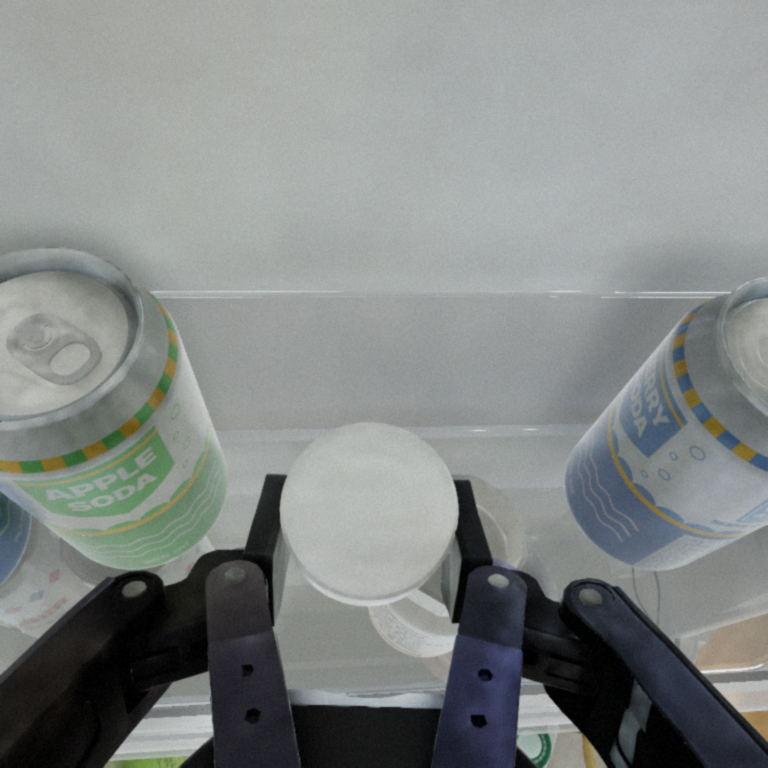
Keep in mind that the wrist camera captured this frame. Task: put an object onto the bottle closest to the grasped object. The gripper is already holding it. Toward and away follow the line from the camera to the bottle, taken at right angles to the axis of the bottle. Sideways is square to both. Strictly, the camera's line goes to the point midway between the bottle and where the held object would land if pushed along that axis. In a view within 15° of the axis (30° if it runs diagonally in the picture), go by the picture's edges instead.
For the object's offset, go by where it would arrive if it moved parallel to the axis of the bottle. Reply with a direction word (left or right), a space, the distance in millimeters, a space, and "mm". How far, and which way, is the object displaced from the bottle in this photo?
left 25.1 mm
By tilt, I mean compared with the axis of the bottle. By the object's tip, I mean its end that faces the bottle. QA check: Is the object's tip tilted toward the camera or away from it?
The tip is tilted 8° away from the camera.
